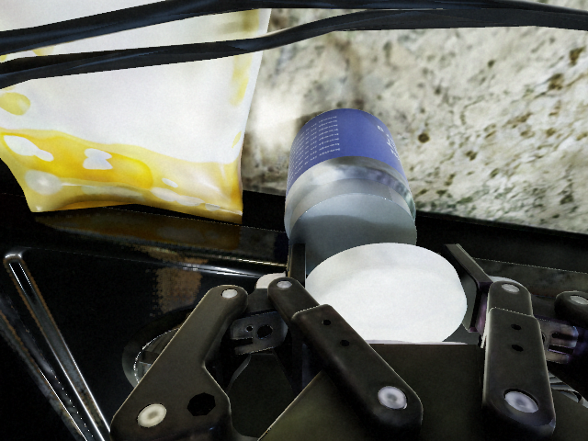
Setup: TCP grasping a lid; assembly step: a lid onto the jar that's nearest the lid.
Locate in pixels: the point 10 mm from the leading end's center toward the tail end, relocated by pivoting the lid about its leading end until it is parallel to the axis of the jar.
(381, 317)
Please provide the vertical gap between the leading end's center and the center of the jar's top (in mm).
22.0 mm
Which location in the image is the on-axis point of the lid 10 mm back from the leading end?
(381, 317)
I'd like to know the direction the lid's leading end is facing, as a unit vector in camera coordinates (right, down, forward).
[0.03, -0.66, 0.75]
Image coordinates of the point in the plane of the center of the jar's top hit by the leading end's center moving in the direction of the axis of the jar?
(370, 259)
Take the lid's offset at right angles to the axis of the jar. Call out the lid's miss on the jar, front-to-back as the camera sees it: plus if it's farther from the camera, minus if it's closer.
+10.9 mm
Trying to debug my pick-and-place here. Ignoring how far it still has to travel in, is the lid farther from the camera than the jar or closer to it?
Farther
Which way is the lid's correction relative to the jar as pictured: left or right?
Left
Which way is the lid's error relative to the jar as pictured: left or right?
Right
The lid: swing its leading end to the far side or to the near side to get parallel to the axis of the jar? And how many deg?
Far side, 1°
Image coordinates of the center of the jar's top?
(352, 245)
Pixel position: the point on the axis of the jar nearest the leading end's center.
(357, 283)
